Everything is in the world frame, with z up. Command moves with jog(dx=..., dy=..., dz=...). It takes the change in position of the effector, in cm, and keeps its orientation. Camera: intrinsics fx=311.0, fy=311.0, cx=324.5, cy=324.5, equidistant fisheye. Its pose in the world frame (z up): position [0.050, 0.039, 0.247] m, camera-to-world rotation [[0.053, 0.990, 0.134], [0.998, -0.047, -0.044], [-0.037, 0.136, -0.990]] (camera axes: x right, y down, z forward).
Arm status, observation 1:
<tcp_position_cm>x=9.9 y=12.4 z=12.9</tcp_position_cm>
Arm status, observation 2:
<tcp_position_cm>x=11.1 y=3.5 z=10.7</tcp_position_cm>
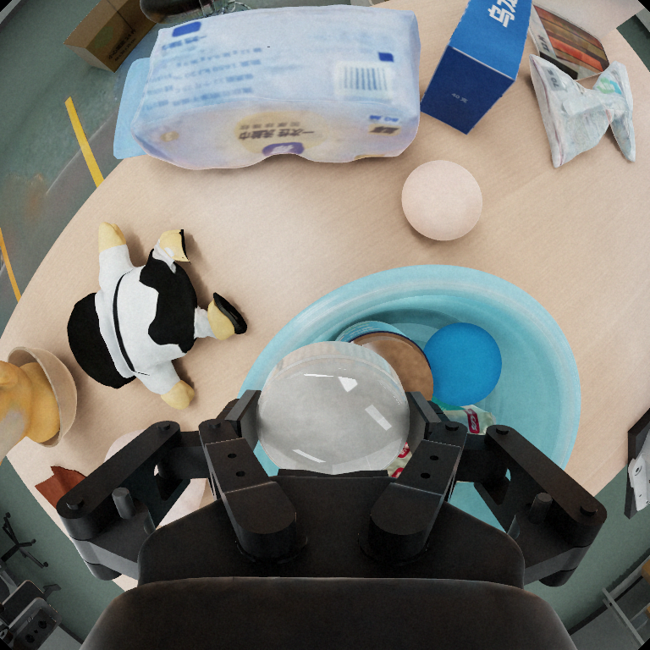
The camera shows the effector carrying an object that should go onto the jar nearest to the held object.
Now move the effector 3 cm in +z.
jog(dx=0.0, dy=0.0, dz=3.0)
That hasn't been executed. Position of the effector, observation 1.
x=9.9 y=12.4 z=12.9
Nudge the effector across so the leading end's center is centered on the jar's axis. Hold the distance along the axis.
jog(dx=0.5, dy=2.9, dz=0.0)
